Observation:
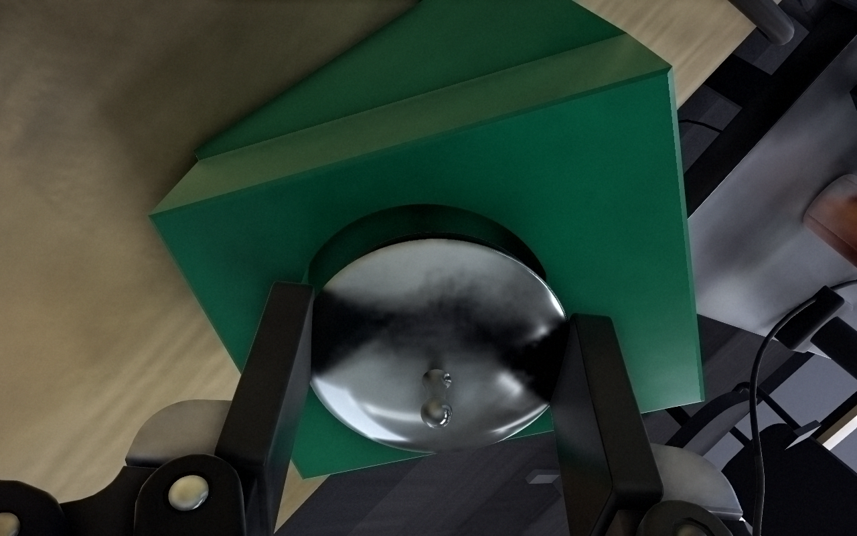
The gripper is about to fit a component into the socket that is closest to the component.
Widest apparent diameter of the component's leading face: 232 px
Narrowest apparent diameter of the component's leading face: 186 px
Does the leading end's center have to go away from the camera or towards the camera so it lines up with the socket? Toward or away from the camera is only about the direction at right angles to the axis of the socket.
Away
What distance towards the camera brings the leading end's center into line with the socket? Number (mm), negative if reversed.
-3
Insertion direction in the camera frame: [0.02, -0.51, 0.86]
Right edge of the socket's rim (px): (553, 323)
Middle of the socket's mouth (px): (425, 320)
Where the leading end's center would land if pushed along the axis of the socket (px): (436, 309)
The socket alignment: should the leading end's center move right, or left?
Left
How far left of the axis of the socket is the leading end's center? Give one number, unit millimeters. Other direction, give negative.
-2
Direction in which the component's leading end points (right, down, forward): [0.01, -0.52, 0.85]
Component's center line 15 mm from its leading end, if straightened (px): (435, 384)
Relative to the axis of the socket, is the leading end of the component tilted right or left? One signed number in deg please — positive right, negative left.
0
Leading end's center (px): (436, 333)
